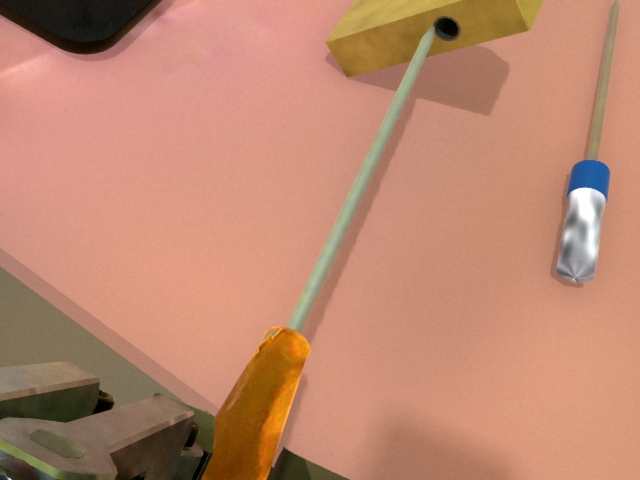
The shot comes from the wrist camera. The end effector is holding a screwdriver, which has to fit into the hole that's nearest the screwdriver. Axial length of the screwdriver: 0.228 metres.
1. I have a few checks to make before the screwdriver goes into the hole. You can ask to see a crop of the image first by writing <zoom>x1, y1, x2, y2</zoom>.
<zoom>390, 0, 490, 100</zoom>
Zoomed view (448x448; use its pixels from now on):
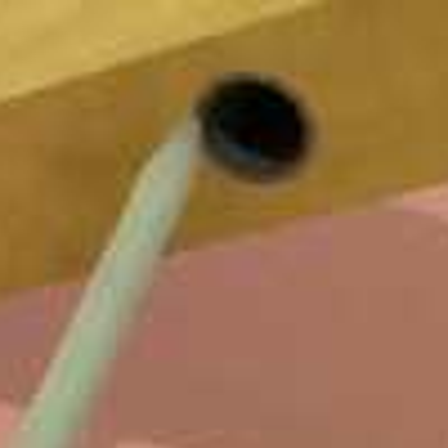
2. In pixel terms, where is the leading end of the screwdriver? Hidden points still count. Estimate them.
[192, 126]
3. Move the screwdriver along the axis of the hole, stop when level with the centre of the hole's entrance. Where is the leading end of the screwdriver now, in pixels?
[206, 102]
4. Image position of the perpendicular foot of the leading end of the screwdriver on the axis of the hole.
[240, 153]
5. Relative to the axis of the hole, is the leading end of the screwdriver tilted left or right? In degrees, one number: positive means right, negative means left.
-3
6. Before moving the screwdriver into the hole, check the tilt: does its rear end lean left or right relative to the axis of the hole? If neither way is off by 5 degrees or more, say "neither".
neither
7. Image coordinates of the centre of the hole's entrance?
[254, 129]
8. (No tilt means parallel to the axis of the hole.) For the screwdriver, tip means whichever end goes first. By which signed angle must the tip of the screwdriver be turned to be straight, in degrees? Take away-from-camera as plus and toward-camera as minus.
-2°
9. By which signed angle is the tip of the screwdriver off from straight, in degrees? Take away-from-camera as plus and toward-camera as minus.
+2°
